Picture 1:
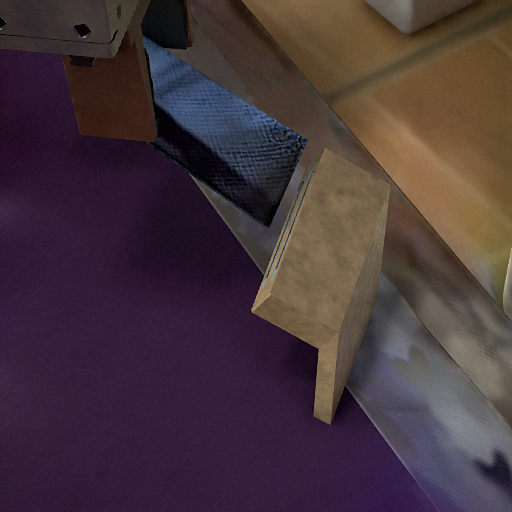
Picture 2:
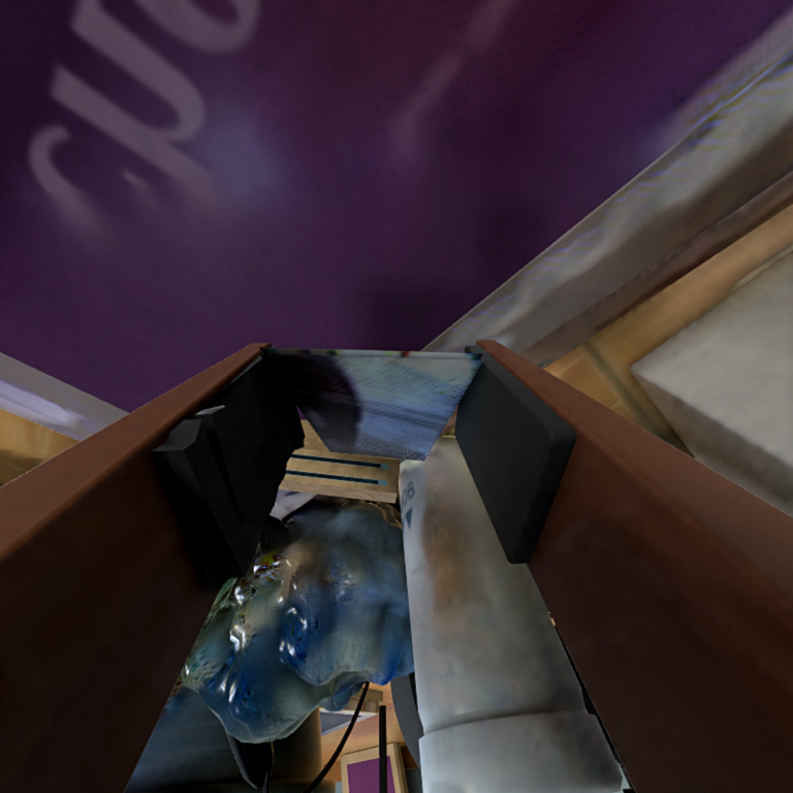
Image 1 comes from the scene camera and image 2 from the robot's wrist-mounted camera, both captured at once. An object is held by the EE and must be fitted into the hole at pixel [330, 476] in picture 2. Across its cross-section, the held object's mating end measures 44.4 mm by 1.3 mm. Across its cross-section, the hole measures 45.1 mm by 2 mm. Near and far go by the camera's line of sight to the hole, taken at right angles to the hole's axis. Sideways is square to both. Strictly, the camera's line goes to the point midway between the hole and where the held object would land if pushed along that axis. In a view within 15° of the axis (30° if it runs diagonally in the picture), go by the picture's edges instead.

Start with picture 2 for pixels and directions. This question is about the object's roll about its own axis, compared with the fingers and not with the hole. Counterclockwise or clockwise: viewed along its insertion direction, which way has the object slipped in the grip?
It has slipped clockwise in the grip.
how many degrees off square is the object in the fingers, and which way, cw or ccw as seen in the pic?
7° cw
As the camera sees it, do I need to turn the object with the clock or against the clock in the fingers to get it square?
against
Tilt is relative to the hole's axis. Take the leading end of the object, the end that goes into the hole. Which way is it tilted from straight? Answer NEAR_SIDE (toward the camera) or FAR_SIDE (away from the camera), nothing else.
FAR_SIDE
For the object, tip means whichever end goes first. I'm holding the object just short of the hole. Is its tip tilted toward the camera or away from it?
Away from the camera.
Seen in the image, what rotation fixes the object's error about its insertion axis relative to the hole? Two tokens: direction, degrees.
clockwise 2
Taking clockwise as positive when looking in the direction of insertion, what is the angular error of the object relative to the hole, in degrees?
-2°
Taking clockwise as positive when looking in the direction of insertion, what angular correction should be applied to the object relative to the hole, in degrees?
2°
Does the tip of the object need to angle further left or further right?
Further left
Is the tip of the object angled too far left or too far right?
Too far right
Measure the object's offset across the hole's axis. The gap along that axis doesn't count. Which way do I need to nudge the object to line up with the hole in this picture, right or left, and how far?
Left, 23.5 mm
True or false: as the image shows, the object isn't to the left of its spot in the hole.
True
